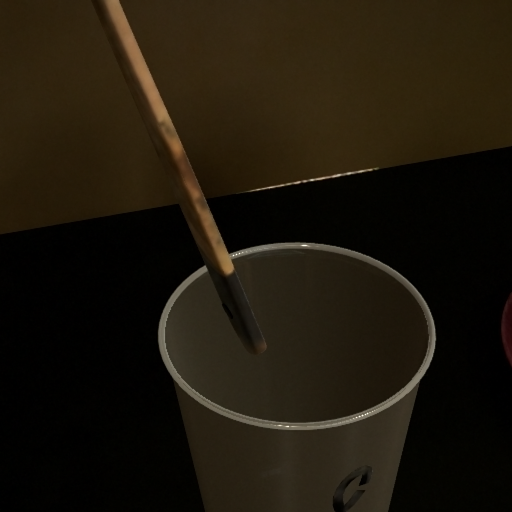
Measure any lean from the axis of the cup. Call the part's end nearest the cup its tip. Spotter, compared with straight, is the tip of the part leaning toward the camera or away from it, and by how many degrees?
Away from the camera, 9°

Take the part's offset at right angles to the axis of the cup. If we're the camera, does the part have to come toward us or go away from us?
away from us

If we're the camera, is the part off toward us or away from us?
toward us

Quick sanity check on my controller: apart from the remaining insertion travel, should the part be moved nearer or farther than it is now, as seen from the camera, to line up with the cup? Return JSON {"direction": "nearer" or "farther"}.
{"direction": "farther"}

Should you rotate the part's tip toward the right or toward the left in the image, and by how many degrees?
Toward the left, 13°

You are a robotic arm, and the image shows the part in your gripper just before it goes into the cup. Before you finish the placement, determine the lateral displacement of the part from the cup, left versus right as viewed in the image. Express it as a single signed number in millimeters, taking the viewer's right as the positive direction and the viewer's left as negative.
-14.6 mm
